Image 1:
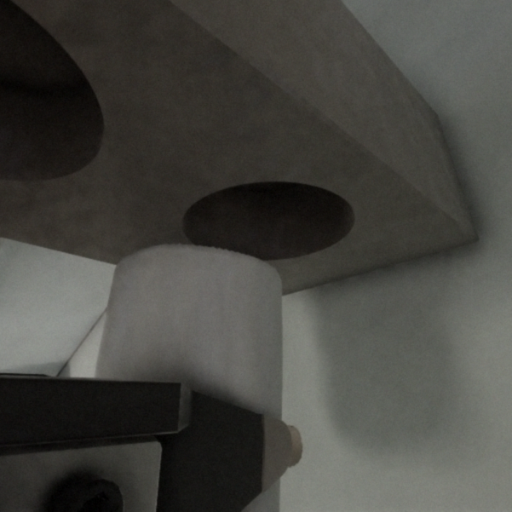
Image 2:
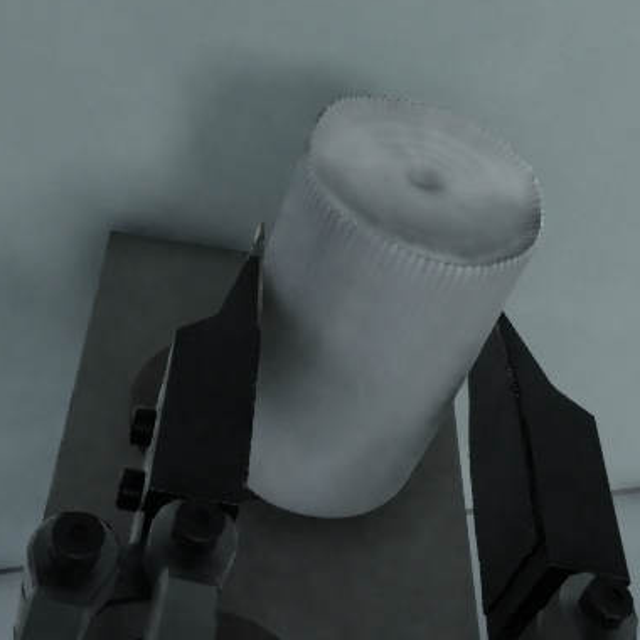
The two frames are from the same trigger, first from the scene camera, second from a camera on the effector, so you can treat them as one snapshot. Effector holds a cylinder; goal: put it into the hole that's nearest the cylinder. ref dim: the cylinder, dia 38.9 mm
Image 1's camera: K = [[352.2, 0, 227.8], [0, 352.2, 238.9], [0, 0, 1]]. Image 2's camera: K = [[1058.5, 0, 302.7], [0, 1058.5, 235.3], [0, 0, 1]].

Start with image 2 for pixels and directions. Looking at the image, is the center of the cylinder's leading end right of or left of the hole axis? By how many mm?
15.6 mm right
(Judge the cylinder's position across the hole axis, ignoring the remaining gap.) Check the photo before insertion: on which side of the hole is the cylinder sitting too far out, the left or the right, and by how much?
The right, 15.6 mm
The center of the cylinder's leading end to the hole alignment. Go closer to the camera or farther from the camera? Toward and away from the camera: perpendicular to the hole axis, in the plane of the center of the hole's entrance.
farther
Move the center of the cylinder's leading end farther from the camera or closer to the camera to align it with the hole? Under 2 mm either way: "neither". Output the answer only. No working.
farther
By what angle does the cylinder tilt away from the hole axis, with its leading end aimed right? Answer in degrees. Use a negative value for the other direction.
-4
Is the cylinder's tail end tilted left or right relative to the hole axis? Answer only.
right
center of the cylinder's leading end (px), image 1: (200, 270)
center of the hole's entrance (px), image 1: (266, 229)
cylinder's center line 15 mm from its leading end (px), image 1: (195, 335)
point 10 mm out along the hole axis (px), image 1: (269, 270)
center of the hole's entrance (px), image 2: (229, 411)
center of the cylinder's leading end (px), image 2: (312, 430)
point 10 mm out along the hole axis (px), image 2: (237, 378)
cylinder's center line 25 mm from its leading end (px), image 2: (351, 342)
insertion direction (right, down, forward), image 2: [-0.19, 0.73, 0.66]
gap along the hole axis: 7.9 mm
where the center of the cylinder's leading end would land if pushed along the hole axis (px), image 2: (303, 456)
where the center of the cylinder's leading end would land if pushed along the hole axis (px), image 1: (201, 240)
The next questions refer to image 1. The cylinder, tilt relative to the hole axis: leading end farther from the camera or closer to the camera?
closer
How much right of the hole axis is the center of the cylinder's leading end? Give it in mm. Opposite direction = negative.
-15.6
